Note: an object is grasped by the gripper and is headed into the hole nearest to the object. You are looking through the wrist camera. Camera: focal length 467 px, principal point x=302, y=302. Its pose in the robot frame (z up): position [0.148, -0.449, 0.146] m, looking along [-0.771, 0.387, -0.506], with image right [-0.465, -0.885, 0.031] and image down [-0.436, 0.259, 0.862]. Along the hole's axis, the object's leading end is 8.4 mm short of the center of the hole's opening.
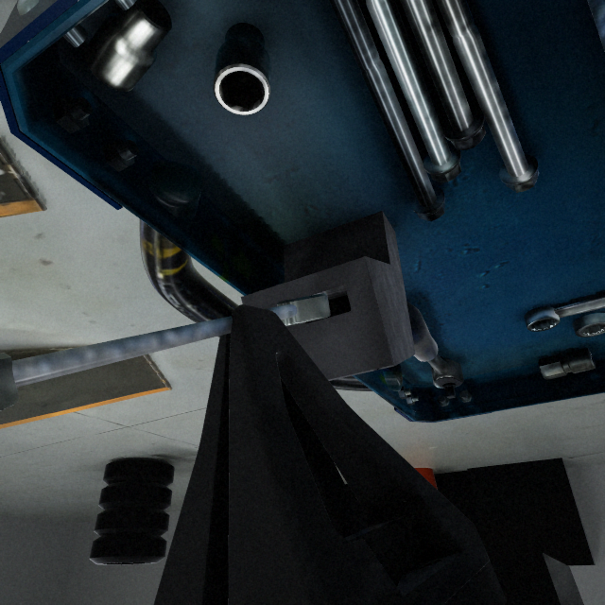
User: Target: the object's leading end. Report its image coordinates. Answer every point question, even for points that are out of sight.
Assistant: x=315, y=306
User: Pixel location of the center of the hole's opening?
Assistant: x=324, y=304
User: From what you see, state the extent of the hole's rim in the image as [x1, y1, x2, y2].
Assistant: [298, 285, 351, 324]
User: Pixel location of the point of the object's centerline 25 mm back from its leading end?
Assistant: x=277, y=315
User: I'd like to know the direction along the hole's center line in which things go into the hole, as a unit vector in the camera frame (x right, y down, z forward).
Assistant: [0.40, 0.00, 0.92]
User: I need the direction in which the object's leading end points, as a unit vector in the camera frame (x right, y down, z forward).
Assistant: [0.49, -0.10, 0.86]
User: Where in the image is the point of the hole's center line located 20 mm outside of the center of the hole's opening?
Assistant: x=302, y=305
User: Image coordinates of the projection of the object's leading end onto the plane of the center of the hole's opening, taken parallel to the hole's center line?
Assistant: x=324, y=306
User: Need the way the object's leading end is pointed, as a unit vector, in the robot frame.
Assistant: [-0.85, -0.13, -0.51]
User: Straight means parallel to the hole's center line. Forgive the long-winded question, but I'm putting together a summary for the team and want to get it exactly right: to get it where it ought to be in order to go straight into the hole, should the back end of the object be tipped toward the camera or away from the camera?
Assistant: Toward
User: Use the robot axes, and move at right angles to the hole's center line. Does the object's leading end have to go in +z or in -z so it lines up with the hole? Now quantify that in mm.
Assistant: -z, 0.3 mm
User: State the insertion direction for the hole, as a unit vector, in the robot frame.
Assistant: [-0.89, 0.00, -0.45]
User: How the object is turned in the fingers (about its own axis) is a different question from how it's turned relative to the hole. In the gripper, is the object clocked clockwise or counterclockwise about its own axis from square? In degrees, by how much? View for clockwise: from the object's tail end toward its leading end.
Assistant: Clockwise, 20 degrees
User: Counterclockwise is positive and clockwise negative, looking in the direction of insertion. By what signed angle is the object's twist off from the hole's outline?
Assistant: -7°
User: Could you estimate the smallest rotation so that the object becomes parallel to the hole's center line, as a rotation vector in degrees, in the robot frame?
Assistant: [3, 4, -7]
